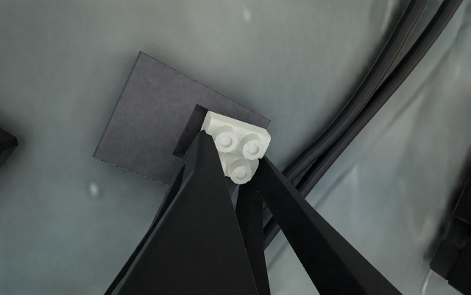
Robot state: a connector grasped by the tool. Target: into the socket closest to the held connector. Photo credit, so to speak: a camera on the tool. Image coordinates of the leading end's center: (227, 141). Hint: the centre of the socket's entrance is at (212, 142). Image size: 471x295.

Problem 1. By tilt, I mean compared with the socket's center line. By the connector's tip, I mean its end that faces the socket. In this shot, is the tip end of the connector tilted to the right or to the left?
It's tilted to the right.
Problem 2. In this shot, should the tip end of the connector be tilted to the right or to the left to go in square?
It should be tilted to the left.
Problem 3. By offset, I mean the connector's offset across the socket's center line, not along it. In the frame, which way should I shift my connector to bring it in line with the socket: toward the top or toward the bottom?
bottom
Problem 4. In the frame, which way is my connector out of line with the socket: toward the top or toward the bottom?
top
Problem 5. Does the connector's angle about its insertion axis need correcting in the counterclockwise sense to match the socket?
No.
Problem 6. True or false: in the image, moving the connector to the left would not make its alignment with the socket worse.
True
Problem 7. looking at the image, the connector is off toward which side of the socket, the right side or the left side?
the right side
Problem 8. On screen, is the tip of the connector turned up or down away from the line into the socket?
up
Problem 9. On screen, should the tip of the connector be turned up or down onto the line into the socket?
down
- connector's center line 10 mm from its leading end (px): (231, 153)
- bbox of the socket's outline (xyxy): [172, 103, 250, 177]
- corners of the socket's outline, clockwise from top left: (196, 103), (250, 130), (226, 177), (172, 154)
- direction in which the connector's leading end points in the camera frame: [-0.19, -0.45, 0.87]
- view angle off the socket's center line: 16.1°
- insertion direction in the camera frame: [-0.26, -0.23, 0.94]
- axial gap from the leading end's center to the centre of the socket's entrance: 3.4 mm
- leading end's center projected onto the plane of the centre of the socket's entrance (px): (225, 139)
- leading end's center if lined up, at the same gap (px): (213, 144)
